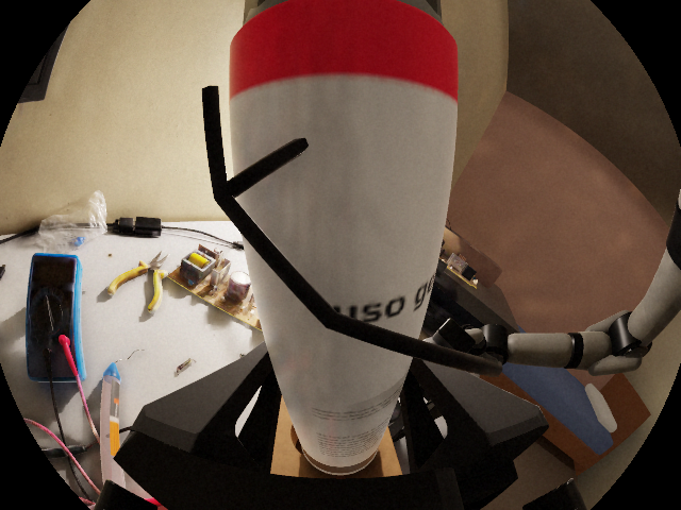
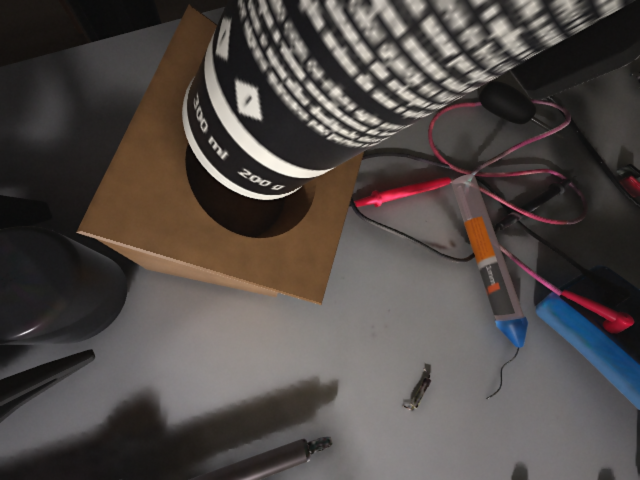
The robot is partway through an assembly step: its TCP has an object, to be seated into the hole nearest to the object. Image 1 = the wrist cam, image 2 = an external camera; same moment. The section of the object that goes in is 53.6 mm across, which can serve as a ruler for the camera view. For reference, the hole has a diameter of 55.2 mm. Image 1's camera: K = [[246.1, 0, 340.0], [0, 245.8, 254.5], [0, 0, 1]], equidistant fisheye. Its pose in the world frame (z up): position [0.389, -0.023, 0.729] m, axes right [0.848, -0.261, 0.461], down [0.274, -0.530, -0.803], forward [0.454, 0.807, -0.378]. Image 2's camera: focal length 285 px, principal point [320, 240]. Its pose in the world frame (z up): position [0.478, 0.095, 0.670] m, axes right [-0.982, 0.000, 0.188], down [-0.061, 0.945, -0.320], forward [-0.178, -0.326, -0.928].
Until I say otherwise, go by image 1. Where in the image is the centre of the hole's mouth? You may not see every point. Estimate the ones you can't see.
[328, 431]
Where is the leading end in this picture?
[340, 440]
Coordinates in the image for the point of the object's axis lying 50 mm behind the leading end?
[340, 411]
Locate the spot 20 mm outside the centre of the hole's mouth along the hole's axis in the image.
[328, 417]
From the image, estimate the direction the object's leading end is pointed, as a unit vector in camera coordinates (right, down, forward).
[-0.01, 0.89, 0.46]
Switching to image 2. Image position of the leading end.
[255, 134]
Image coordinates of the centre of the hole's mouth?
[259, 170]
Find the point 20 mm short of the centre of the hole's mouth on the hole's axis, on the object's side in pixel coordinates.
[279, 157]
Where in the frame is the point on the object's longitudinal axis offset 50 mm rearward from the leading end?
[338, 46]
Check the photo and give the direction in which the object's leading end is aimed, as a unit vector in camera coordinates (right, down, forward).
[-0.60, 0.16, 0.78]
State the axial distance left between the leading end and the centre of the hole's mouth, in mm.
4 mm
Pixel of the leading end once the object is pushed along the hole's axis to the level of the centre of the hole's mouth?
[252, 137]
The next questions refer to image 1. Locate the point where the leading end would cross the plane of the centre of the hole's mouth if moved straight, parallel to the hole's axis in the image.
[339, 443]
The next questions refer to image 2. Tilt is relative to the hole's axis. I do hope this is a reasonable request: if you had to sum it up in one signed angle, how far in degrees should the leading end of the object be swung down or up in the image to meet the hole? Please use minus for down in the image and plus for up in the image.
+8°
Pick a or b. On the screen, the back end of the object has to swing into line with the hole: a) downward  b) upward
a
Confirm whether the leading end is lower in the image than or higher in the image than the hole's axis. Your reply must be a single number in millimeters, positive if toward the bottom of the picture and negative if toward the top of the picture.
-13
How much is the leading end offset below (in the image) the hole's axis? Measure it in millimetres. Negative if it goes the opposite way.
-13
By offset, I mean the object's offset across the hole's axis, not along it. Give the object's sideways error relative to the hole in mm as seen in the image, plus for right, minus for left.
-3 mm
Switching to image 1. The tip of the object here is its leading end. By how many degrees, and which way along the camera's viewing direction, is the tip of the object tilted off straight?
9° away from the camera
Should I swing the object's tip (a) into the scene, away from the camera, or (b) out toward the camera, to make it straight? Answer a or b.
b
